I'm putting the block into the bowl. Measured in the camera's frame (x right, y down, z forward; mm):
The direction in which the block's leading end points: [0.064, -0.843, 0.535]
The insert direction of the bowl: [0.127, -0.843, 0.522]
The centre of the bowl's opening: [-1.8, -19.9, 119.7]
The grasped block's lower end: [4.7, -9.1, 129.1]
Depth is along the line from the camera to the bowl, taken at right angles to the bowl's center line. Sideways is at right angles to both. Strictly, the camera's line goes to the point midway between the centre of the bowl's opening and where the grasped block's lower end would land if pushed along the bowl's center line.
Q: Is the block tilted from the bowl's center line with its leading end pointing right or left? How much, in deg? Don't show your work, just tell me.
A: 4° left

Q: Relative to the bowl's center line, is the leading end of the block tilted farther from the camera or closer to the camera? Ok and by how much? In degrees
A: 1° farther

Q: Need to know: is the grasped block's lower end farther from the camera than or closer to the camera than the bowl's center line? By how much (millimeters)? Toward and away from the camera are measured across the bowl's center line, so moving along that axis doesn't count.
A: 13.0 mm farther

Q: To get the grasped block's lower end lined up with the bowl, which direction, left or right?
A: Left
